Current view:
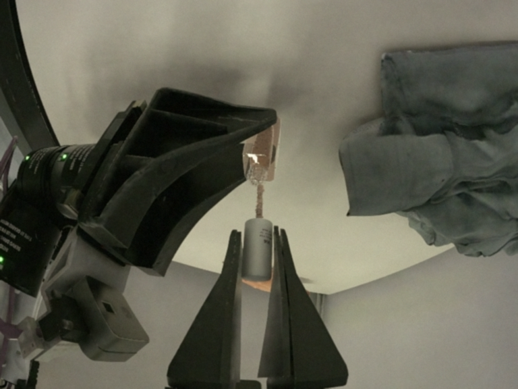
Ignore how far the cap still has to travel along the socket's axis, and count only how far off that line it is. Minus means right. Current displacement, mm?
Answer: -3 mm
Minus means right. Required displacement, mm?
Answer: 3 mm
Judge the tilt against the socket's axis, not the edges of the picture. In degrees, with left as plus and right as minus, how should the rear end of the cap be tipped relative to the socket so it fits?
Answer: +6.0°
